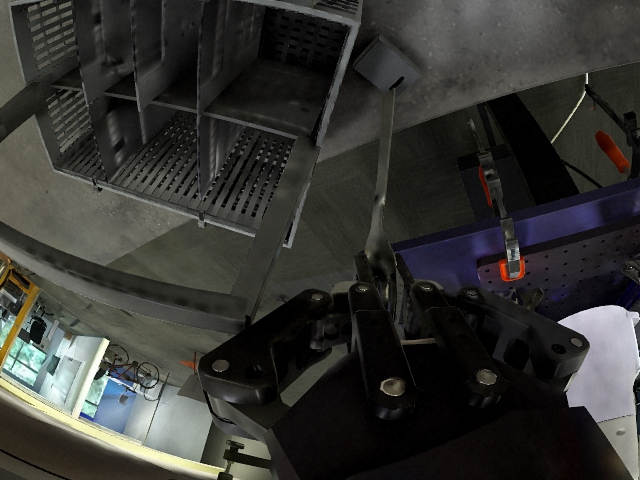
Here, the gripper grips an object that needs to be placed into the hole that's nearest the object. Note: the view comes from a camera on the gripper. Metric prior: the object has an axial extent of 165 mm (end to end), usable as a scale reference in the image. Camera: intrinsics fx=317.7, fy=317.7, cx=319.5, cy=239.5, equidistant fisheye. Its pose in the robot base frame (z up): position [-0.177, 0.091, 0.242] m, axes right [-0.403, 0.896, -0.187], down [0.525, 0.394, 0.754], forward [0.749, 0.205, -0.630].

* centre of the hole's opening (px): [396, 83]
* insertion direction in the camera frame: [0.19, -0.75, 0.63]
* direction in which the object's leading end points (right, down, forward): [0.14, -0.92, 0.37]
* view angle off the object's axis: 40.7°
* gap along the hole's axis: 0.004 m
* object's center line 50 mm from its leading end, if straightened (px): [387, 125]
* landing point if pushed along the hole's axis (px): [388, 90]

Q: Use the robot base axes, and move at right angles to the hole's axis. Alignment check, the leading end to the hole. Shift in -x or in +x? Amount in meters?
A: -x, 0.008 m

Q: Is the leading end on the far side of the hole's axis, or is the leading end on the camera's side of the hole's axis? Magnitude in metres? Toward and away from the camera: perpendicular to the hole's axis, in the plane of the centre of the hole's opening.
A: far side, 0.006 m

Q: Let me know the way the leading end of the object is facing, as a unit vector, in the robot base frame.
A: [-0.26, -0.16, -0.95]

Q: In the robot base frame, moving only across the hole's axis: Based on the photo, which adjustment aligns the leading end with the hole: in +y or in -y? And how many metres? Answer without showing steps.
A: +y, 0.002 m

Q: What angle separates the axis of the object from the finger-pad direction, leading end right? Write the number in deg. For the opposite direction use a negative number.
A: 7.3

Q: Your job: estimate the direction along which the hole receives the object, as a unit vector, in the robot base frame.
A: [0.00, 0.00, -1.00]

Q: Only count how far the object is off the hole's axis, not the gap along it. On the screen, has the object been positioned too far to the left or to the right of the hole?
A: It has been positioned too far to the left.

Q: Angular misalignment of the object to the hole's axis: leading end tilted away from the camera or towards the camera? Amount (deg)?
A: towards, 17.9°

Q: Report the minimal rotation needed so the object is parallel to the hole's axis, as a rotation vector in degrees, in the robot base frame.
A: [10, -15, 0]
